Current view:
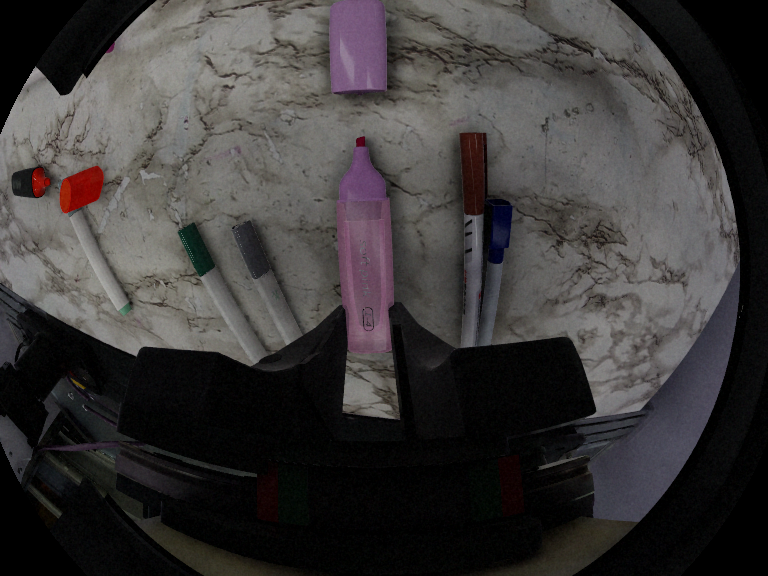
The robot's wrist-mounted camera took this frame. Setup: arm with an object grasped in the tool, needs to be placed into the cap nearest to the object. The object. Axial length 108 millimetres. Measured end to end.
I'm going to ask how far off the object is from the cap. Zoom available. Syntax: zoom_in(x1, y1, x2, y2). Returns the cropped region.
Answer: zoom_in(280, 60, 430, 210)
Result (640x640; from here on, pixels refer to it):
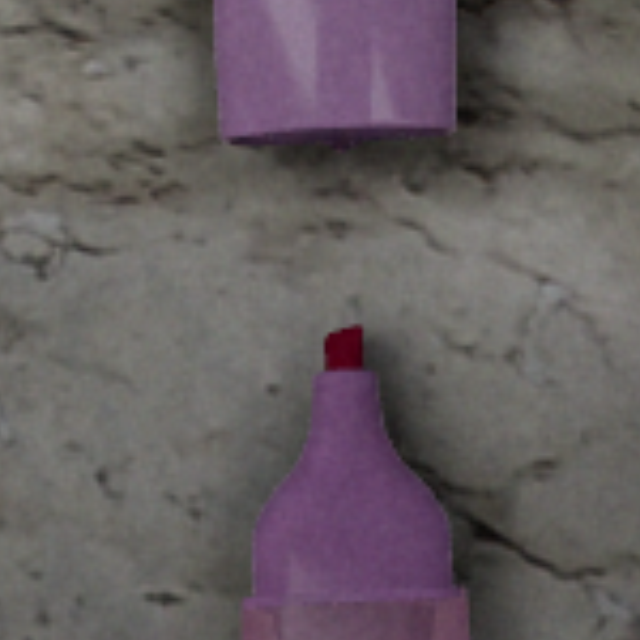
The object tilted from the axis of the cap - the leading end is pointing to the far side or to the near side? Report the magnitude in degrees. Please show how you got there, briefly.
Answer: If it were straight, the object would be seen about 93° from end-on
It's seen about 77° from end-on
Its tail end leans 93 - 77 = 16° to the near side, so its leading end points to the far side
Answer: Far side, 16 degrees
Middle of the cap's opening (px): (339, 135)
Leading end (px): (343, 325)
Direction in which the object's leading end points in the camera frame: [-0.04, -0.95, -0.30]
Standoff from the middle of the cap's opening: 21.1 mm
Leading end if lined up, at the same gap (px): (345, 328)
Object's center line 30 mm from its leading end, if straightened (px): (354, 580)
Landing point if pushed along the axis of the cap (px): (337, 140)
